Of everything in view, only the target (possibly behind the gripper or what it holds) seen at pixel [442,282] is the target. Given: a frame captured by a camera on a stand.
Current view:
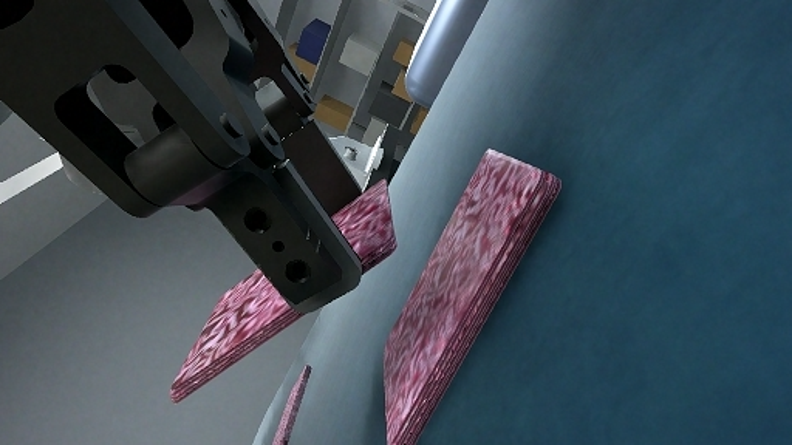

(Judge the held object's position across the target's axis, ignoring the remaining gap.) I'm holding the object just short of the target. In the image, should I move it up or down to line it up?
up
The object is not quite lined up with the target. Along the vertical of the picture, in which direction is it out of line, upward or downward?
Downward
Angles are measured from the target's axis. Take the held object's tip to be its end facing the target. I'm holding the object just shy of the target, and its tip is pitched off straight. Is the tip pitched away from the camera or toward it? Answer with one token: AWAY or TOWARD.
AWAY
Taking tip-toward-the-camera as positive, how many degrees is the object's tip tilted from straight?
-17.4 degrees
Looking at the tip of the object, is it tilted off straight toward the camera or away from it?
Away
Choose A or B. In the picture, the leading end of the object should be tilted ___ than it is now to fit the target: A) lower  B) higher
B
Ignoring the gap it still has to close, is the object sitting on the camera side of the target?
No
